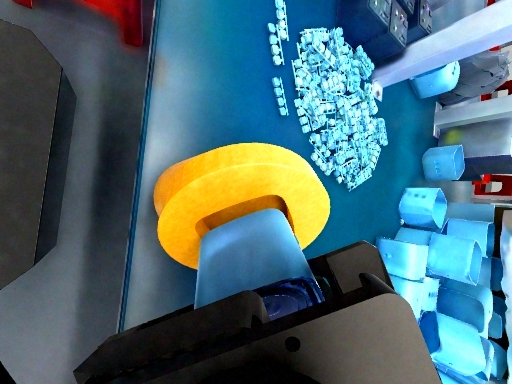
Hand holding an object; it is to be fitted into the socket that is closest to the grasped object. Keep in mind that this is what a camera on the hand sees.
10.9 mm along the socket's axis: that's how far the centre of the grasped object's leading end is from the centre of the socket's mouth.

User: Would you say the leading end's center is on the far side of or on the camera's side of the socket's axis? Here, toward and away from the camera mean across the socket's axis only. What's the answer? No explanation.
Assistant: far side
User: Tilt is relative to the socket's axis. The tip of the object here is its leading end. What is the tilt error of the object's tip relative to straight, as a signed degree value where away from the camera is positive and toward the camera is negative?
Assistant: +14°
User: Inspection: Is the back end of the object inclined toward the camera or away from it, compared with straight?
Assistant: The back end is inclined 14° toward the camera.
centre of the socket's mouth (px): x=249, y=232
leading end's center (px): x=252, y=249
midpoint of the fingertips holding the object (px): x=261, y=287
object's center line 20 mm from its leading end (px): x=256, y=268
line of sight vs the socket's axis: 55°
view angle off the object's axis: 45°
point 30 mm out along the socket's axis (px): x=255, y=264
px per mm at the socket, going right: 1.2
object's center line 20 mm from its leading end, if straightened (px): x=257, y=271
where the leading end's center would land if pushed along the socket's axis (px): x=250, y=238
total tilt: 14°
